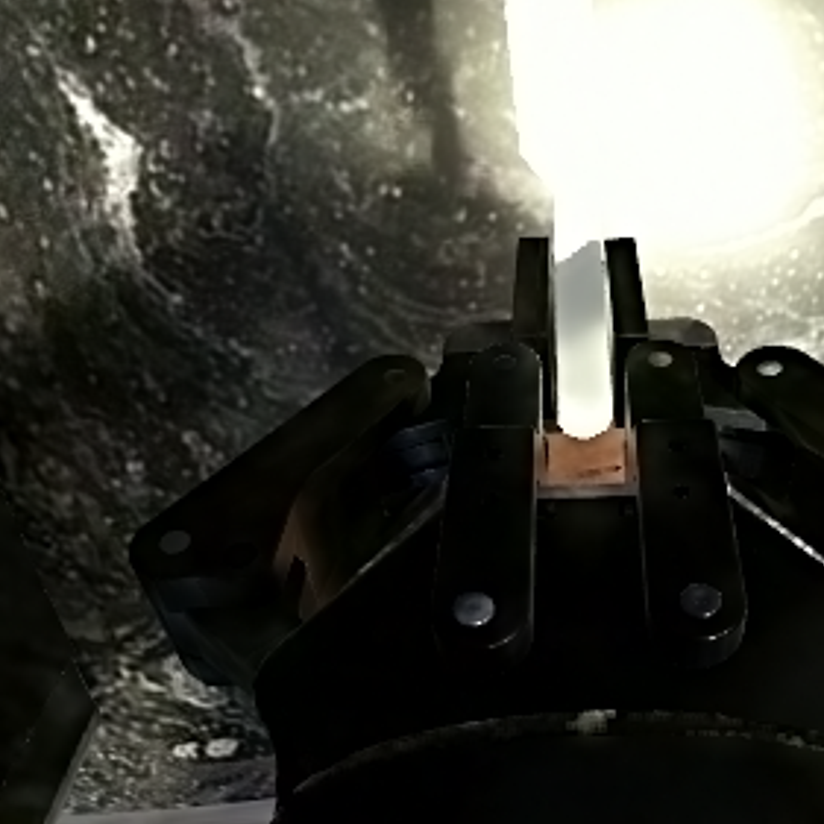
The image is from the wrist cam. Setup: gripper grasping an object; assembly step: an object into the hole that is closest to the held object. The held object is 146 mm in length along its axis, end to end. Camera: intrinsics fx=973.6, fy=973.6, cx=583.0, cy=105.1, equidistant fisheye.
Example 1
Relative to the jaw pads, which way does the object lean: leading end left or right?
Right
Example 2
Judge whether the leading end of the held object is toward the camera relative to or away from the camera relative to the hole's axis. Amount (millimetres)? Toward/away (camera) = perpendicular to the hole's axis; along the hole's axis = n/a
Away, 6.7 mm
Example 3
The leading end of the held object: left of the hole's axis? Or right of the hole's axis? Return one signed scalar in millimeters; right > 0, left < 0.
-0.6
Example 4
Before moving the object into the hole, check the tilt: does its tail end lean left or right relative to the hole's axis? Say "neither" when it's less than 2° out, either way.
neither
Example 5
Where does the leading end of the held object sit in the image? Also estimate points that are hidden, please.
x=587, y=435
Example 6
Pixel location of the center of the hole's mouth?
x=593, y=472
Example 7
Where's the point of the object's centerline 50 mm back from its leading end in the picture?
x=574, y=267
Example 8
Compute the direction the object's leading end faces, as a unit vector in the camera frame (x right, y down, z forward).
[0.06, 0.90, 0.42]
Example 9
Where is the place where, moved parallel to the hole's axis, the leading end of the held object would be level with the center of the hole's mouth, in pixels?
x=589, y=453
